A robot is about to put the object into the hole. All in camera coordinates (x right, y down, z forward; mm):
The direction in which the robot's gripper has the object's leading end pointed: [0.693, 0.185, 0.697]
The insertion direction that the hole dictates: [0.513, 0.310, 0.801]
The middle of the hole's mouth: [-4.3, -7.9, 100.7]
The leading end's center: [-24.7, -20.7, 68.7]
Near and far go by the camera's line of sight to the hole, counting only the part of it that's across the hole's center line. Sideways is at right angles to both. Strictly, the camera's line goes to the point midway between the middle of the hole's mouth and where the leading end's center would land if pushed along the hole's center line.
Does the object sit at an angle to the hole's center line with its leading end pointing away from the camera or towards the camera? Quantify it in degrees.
Towards, 7°
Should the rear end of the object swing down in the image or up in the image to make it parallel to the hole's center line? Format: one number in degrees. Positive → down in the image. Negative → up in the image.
-12
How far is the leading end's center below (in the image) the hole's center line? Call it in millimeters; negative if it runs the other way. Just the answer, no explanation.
0
